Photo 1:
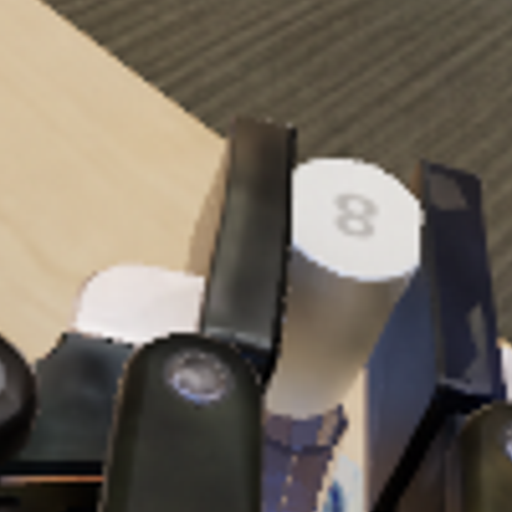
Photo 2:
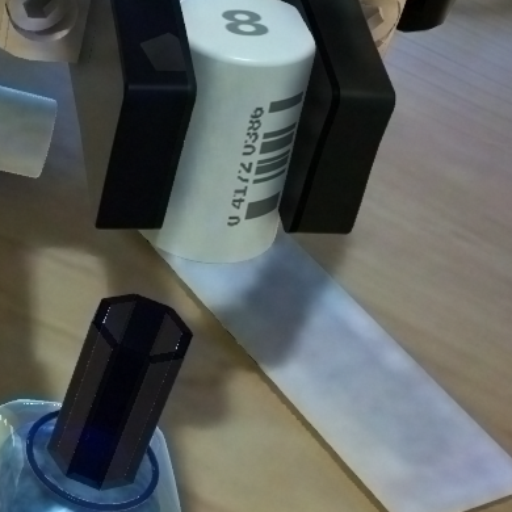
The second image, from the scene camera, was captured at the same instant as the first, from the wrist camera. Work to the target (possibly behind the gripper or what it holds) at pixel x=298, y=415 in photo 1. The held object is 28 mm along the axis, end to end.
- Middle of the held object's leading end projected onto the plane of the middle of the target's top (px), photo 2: (165, 318)

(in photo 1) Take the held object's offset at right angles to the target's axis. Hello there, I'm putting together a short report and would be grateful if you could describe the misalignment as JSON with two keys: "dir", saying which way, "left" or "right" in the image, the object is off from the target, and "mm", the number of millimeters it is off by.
{"dir": "left", "mm": 3.1}

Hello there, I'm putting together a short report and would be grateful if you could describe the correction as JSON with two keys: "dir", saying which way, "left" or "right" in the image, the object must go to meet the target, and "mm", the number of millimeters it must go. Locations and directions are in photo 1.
{"dir": "right", "mm": 3.1}
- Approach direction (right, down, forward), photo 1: [-0.16, 0.81, 0.57]
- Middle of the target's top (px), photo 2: (143, 327)
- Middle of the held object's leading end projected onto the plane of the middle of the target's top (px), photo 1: (271, 426)

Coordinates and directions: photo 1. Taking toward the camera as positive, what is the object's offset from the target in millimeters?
2.7 mm

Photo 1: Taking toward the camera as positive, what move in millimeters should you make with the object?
-2.7 mm
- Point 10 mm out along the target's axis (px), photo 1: (308, 373)
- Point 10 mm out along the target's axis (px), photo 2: (166, 268)
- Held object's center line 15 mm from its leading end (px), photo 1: (322, 284)

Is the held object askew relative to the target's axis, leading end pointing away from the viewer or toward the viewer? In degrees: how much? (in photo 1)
Away, 1°
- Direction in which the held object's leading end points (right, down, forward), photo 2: [-0.06, 0.79, 0.61]
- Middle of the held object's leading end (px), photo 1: (286, 356)
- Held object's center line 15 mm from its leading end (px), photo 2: (224, 118)
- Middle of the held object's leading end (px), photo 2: (203, 222)
